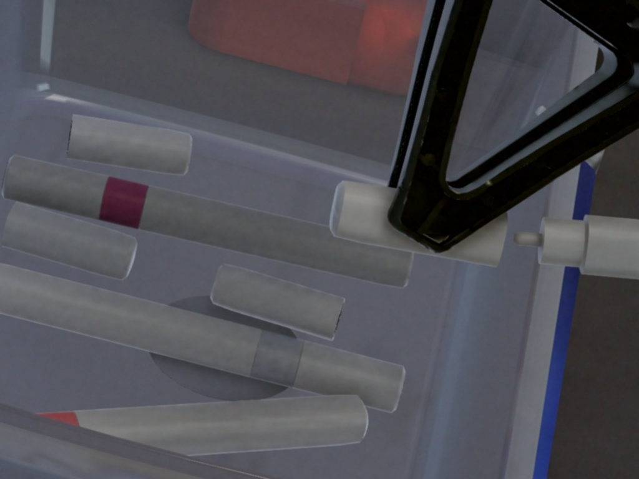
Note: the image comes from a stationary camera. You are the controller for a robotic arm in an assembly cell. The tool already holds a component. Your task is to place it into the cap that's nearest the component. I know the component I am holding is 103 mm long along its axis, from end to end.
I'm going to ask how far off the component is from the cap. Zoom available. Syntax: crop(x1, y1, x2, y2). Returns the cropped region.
crop(439, 160, 639, 360)
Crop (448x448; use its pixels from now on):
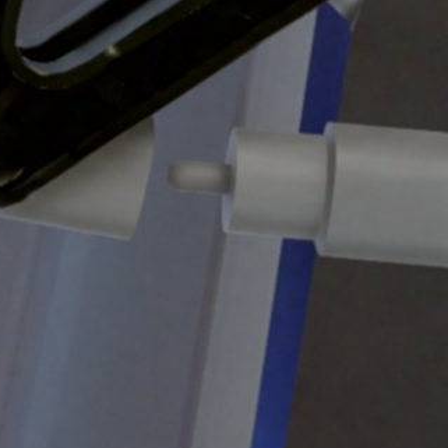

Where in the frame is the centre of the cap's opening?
(136, 173)

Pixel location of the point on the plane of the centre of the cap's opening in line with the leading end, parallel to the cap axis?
(137, 169)

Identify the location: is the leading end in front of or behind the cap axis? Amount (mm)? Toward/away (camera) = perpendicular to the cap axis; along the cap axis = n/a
0.1 mm in front

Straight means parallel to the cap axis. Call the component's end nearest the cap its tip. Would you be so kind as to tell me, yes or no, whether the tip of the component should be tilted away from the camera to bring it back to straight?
No

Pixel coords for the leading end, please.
(166, 174)

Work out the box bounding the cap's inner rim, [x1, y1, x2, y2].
[122, 118, 151, 228]

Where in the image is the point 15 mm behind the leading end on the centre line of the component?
(317, 188)

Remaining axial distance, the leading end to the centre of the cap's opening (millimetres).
2.9 mm

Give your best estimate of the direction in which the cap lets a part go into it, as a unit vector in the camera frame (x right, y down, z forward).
[-0.98, -0.17, -0.11]

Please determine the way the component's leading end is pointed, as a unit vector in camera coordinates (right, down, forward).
[-1.00, -0.09, -0.03]

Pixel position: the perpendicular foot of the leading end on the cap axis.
(165, 178)

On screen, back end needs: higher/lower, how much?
Lower, 5.1°
